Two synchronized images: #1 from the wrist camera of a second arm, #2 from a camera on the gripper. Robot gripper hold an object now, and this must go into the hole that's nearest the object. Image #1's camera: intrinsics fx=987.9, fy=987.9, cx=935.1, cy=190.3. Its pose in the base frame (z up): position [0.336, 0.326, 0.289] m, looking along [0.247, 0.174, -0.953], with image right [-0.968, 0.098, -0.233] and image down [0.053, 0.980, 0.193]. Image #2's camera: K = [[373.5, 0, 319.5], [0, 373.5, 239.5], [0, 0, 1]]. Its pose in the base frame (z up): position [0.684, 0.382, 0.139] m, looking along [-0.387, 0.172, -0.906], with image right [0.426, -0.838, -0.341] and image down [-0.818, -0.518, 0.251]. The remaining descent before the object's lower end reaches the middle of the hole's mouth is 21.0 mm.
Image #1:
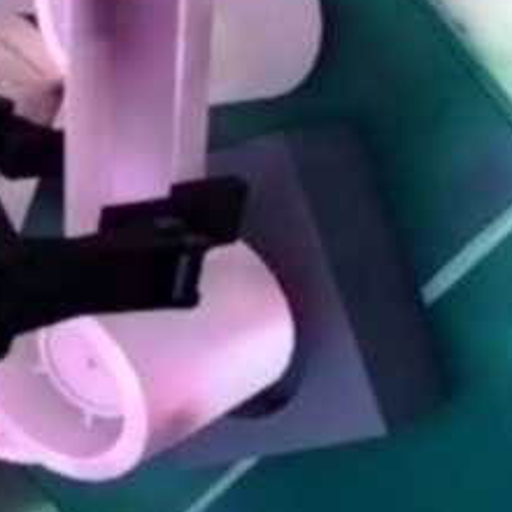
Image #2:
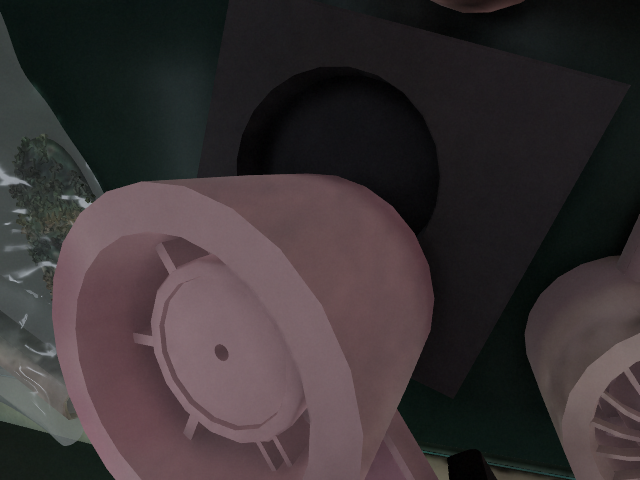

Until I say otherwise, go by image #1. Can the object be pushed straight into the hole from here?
Not yet. Swing the object's tail end 7° up in the image, pivoting on its leading end. Move the object 10 mm down in the image and 24 mm farther from the camera. Then slide it straight in.
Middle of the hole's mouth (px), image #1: (228, 332)
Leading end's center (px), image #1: (209, 307)
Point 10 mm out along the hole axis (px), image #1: (201, 342)
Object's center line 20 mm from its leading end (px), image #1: (149, 335)
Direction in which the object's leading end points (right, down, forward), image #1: [0.21, -0.31, 0.92]
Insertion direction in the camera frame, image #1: [0.23, -0.19, 0.95]
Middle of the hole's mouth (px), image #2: (328, 181)
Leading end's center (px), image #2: (316, 289)
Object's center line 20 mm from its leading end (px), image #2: (274, 317)
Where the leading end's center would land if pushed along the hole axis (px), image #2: (340, 264)
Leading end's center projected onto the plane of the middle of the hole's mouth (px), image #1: (268, 288)
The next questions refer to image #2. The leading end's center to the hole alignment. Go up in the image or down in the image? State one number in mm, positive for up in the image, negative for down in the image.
26
